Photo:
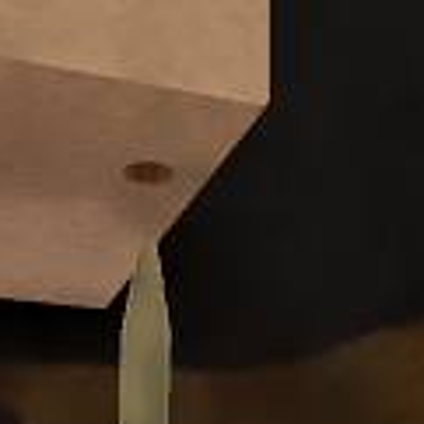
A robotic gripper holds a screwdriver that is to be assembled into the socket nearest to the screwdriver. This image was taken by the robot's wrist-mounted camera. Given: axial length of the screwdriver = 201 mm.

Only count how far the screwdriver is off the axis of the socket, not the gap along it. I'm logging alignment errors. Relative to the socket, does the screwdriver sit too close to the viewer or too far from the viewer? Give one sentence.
It sits too close to the viewer.

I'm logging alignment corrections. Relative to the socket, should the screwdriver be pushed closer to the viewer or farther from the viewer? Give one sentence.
It should be pushed farther from the viewer.

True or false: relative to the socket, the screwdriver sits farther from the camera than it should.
False
